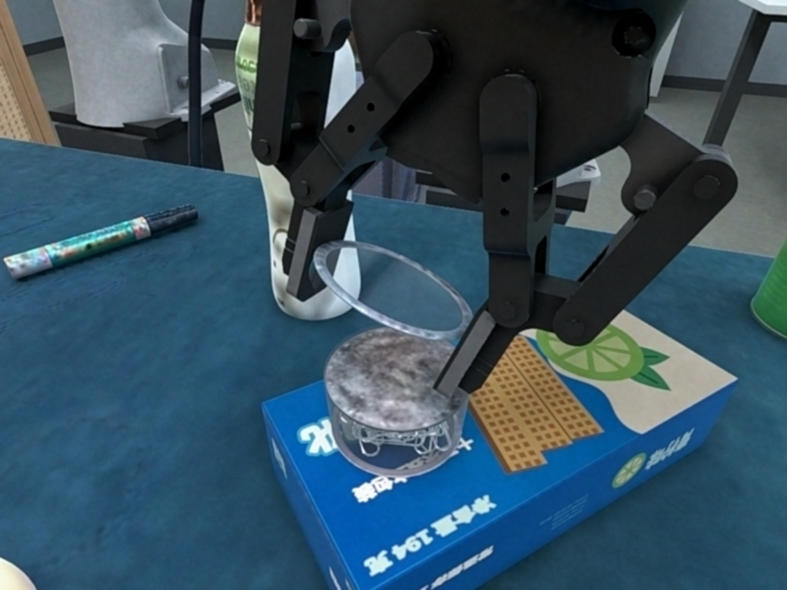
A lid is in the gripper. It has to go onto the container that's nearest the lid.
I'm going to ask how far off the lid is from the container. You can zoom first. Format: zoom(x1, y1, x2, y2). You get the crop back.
zoom(170, 210, 520, 560)
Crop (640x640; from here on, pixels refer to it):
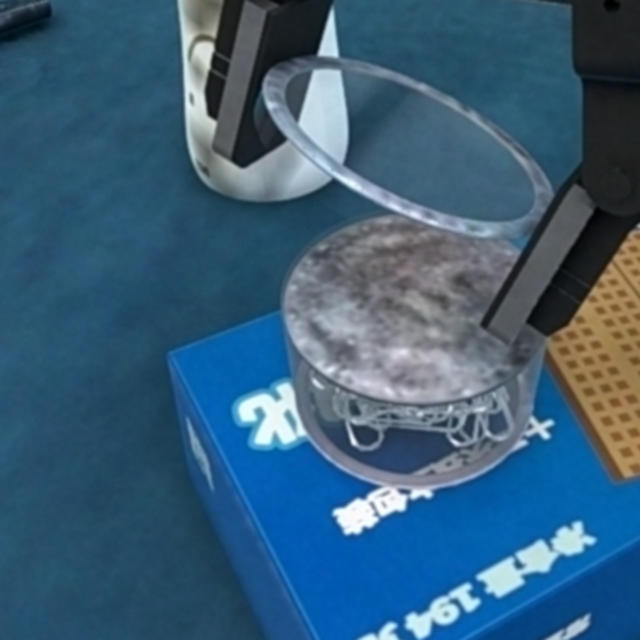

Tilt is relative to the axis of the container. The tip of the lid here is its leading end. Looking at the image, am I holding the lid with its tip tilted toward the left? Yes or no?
Yes

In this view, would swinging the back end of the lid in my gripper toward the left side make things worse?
No
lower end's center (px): (401, 162)
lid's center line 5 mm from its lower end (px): (412, 141)

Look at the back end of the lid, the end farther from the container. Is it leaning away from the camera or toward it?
Away

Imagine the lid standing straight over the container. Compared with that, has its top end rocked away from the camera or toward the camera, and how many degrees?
Away from the camera, 10 degrees.

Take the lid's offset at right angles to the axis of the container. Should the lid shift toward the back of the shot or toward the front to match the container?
Toward the front

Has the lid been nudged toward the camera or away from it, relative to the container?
Away from it
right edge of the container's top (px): (553, 301)
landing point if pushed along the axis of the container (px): (399, 294)
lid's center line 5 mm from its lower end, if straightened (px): (402, 141)
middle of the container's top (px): (416, 297)
